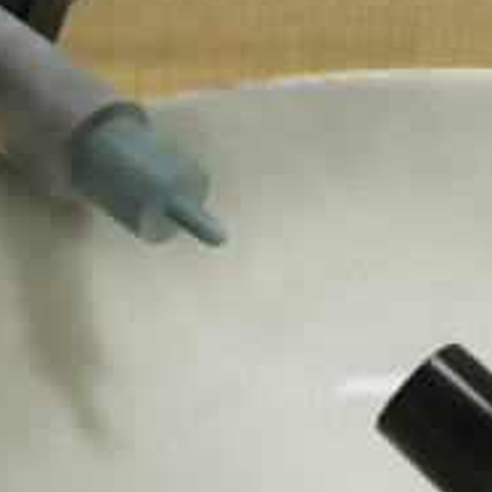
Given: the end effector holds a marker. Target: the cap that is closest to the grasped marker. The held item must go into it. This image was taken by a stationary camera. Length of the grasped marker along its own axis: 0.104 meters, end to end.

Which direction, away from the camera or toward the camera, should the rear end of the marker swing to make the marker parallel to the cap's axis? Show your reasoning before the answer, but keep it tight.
Leading end at [224, 241]
30 mm back along its center line: [6, 83]
If it were straight, that would be at [15, 50]
The difference has a component of 15.1 px away from the camera
At about 5.56 px/mm, that's 15.1 / 5.56 = 2.7 mm
Its rear end leans asin(2.7 / 30) = 5° that way, so its leading end points toward the camera
Answer: Toward

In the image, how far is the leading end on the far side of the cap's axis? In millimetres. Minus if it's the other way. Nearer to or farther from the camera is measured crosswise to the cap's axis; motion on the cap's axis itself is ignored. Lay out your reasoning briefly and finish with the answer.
Leading end at [224, 241], cap at [416, 385]
Gap along the axis ≈ 23.3 mm
Pushed straight in, it lands at [392, 395]
Its miss has a component of 10.2 px toward the camera
Scale that way ≈ 1.9 px/mm
Offset = 10.2 / 1.9 = 5.4 mm
Answer: -5.4
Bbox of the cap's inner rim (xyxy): [379, 346, 452, 424]
